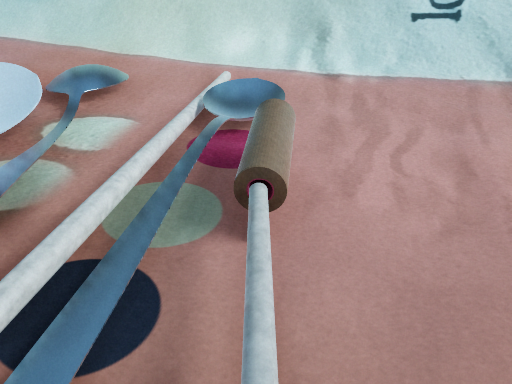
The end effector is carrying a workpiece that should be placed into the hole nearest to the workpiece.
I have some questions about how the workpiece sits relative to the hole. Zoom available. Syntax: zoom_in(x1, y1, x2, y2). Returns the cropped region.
zoom_in(210, 140, 320, 250)
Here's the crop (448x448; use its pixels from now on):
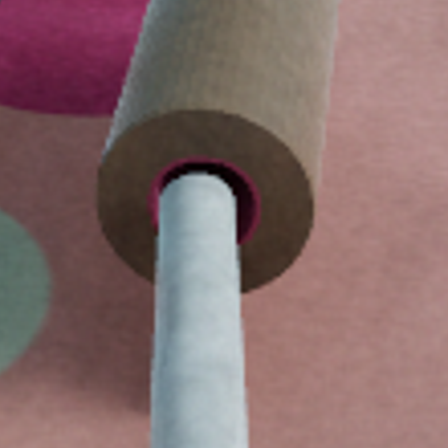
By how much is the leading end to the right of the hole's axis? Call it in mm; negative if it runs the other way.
-0.6
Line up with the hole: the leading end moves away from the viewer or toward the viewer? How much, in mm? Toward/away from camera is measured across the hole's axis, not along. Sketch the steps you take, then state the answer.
Leading end at [197, 196], hole at [204, 206]
Gap along the axis ≈ 2.3 mm
Pushed straight in, it lands at [201, 178]
Its miss has a component of 26.7 px toward the viewer
Scale that way ≈ 13.6 px/mm
Offset = 26.7 / 13.6 = 2.0 mm
So: away, 2.0 mm
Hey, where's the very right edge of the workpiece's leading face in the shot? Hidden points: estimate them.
[234, 202]
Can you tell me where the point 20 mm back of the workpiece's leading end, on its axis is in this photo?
[198, 401]
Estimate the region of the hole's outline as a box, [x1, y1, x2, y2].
[153, 161, 255, 249]
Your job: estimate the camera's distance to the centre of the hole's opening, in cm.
12.7 cm
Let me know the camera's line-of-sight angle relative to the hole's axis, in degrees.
31°
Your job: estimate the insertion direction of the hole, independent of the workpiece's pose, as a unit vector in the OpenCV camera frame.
[0.11, -0.51, 0.85]
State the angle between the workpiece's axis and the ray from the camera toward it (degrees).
33°
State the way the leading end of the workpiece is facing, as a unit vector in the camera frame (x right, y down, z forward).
[0.00, -0.55, 0.83]
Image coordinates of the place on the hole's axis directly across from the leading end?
[200, 225]
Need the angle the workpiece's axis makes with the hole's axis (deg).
7°
